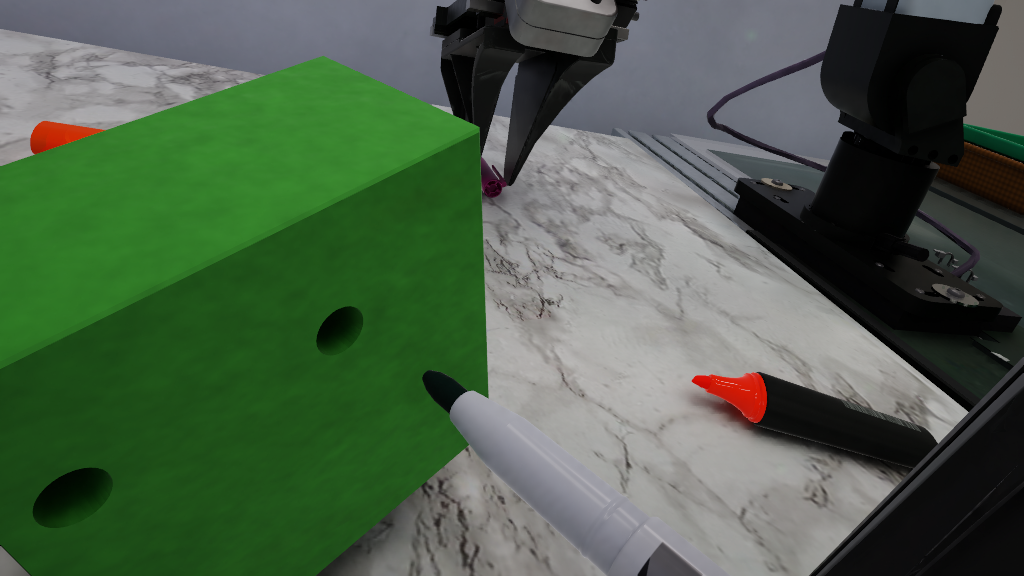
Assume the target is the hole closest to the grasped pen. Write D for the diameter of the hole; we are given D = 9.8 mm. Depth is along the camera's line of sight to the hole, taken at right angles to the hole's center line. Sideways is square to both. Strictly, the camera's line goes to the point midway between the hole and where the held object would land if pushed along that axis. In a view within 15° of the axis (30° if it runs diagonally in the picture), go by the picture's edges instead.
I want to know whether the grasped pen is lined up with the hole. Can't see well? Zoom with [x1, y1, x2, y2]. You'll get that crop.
[200, 176, 600, 576]
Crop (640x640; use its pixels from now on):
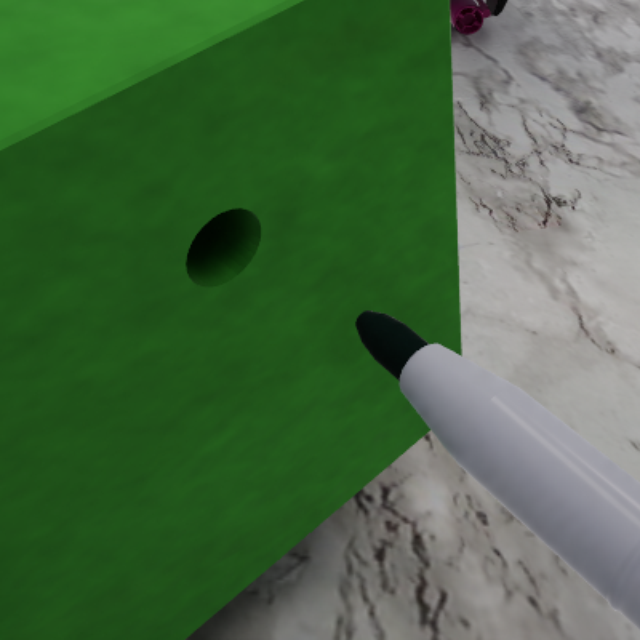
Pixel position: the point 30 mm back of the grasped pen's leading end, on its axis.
(592, 513)
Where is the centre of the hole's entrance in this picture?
(224, 248)
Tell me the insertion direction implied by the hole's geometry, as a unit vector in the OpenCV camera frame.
[-0.73, -0.45, 0.51]
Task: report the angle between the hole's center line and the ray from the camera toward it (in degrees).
49 deg
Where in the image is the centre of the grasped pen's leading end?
(359, 315)
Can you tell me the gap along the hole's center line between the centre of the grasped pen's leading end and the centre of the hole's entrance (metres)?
0.0208 m
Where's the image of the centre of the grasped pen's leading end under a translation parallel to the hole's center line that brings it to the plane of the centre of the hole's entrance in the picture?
(230, 216)
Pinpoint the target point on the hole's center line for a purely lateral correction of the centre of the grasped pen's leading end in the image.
(351, 349)
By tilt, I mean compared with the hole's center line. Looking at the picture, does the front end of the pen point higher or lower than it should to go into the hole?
higher
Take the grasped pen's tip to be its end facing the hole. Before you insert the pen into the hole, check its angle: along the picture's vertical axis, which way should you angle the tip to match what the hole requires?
Down
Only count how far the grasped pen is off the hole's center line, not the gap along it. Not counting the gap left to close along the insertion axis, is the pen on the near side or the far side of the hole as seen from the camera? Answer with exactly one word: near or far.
near
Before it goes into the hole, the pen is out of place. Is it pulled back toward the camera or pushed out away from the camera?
Pulled back
